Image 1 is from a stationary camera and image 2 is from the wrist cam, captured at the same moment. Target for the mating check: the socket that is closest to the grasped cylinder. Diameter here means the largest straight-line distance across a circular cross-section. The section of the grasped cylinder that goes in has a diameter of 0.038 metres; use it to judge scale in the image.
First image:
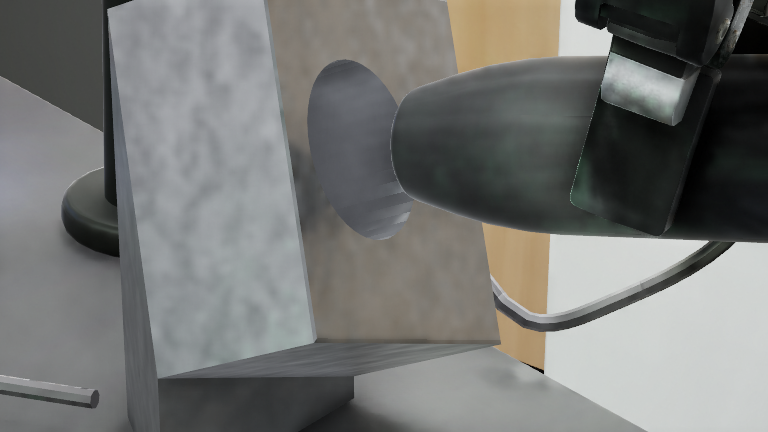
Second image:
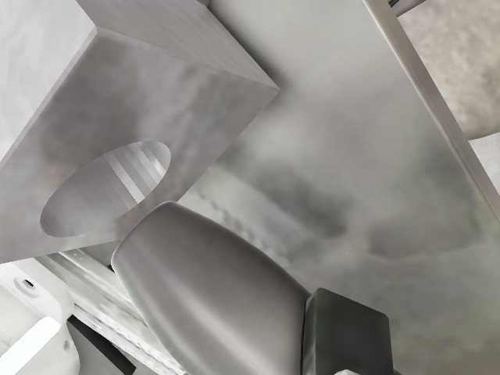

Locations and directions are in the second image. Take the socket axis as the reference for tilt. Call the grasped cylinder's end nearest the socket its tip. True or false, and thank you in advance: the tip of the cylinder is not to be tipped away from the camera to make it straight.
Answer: False
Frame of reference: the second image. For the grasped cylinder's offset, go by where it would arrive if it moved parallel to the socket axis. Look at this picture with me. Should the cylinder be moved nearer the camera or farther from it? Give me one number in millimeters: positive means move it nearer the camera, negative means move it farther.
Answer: +2.2 mm
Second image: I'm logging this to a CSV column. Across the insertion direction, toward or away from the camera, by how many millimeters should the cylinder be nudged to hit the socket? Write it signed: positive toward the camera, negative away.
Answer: 2.2
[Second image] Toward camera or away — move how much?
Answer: 2.2 mm toward the camera.
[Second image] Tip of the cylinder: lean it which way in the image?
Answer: Right
